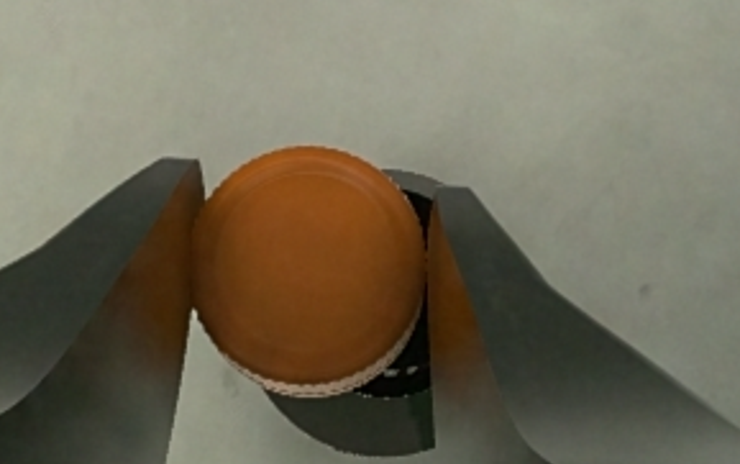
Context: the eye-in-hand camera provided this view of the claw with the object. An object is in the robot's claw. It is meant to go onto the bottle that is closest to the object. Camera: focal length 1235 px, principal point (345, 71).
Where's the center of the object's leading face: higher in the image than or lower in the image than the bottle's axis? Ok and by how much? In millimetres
Lower, 0.8 mm
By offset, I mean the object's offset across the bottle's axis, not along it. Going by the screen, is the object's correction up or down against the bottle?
The correction is up on the screen.
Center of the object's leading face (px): (310, 280)
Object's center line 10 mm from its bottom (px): (308, 268)
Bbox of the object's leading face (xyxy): [198, 170, 423, 396]
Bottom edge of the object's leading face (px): (309, 396)
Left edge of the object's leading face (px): (198, 280)
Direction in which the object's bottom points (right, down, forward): [0.01, 0.30, 0.95]
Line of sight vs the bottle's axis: 8.1°
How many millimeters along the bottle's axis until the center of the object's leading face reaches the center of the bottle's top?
Can't tell exactly from nearly end-on: roughly 0 to 5 mm. A look from the side would settle it.
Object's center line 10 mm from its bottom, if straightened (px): (308, 269)
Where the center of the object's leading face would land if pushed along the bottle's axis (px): (311, 283)
